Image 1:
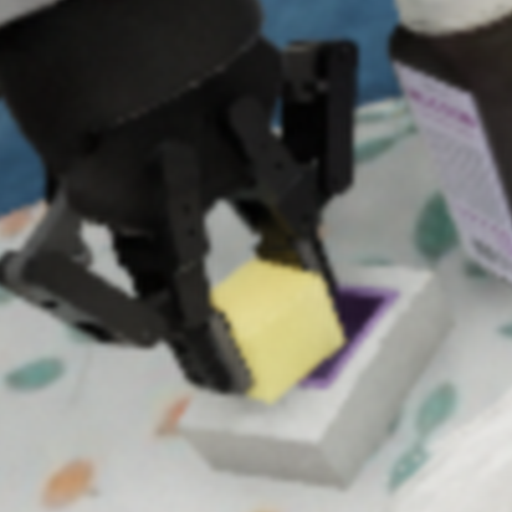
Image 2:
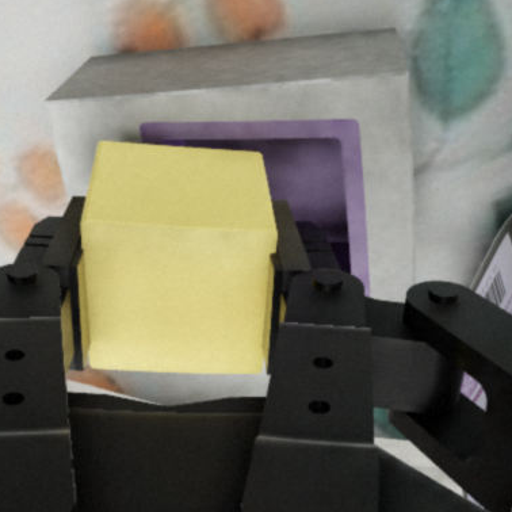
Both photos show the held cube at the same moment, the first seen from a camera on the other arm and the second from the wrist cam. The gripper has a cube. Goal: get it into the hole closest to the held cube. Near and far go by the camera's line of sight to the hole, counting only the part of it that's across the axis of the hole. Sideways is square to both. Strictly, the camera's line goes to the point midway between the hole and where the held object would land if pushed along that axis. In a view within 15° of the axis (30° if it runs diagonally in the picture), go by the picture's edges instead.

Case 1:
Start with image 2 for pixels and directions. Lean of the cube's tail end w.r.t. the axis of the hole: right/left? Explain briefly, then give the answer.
Leading end at (179, 216)
30 mm back along its center line: (176, 294)
If it were straight, that would be at (147, 293)
The difference has a component of 28.3 px right
At about 5.19 px/mm, that's 28.3 / 5.19 = 5.5 mm
Its tail end leans asin(5.5 / 30) = 11° that way, so its leading end points left
Answer: right

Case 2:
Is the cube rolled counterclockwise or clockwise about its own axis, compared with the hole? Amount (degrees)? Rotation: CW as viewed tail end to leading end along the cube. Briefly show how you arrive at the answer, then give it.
Across its leading end, its midline runs from (101, 214) to (258, 217)
Matched to the hole, that would run from (102, 226) to (258, 205)
So it's rolled about 10° clockwise
Answer: clockwise, 10 degrees

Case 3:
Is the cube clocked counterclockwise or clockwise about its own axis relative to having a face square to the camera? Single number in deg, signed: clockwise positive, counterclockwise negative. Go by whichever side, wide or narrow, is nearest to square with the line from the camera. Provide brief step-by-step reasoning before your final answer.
Across its leading end, its midline runs from (101, 214) to (258, 217)
Square to the camera, that would run from (101, 212) to (258, 219)
So it's rolled about 2° counterclockwise
Answer: -2

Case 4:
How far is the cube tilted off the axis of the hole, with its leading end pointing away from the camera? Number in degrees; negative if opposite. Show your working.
Leading end at (179, 216)
30 mm back along its center line: (176, 294)
If it were straight, that would be at (147, 293)
The difference has a component of 6.4 px closer to the camera
At about 3.93 px/mm, that's 6.4 / 3.93 = 1.6 mm
Its tail end leans asin(1.6 / 30) = 3° that way, so its leading end points farther from the camera
Answer: +3
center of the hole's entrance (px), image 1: (310, 332)
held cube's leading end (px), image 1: (273, 362)
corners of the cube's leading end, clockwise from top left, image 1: (201, 384), (271, 321), (346, 342), (275, 405)
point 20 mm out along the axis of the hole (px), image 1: (291, 301)
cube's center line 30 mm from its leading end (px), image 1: (252, 304)
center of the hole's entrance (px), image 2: (259, 217)
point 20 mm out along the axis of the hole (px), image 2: (249, 266)
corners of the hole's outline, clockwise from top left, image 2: (160, 141), (340, 128), (352, 286), (189, 292)
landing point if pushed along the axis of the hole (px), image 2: (183, 207)
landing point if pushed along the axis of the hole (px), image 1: (277, 368)

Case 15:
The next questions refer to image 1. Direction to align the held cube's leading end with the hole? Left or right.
right
